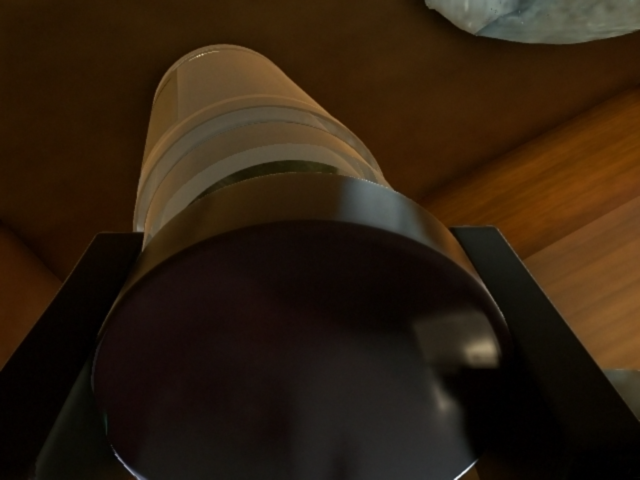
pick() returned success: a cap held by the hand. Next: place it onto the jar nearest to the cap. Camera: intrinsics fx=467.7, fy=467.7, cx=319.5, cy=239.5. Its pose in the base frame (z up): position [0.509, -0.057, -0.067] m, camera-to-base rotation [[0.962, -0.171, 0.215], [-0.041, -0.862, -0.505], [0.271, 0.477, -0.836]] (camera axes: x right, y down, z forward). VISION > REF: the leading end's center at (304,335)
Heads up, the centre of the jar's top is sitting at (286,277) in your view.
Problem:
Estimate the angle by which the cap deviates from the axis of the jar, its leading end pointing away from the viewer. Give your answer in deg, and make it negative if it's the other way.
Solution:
+4
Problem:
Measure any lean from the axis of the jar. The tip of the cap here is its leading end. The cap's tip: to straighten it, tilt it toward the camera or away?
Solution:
Toward, by 4°.
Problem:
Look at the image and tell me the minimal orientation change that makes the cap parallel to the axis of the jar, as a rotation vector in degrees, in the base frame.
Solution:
[1, 13, 0]
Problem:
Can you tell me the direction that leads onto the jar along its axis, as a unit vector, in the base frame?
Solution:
[0.00, 0.00, -1.00]
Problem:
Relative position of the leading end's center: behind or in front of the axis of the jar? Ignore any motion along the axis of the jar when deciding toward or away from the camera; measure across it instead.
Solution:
behind
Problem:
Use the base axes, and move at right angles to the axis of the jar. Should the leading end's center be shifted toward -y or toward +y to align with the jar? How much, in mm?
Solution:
+y, 2.7 mm
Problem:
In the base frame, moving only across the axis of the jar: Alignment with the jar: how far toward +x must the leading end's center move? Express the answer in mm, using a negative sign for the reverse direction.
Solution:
-0.1
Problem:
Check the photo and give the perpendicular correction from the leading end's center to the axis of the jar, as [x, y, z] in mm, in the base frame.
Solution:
[-0.1, 2.7, 0.0]
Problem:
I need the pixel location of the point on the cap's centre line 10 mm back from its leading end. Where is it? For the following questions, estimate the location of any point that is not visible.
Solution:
(306,397)
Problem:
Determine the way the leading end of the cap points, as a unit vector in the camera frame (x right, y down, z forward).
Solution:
[-0.05, -0.48, 0.87]
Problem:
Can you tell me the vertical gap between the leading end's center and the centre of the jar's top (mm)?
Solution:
9.6 mm
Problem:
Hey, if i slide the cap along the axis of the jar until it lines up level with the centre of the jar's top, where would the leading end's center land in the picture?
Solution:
(288,292)
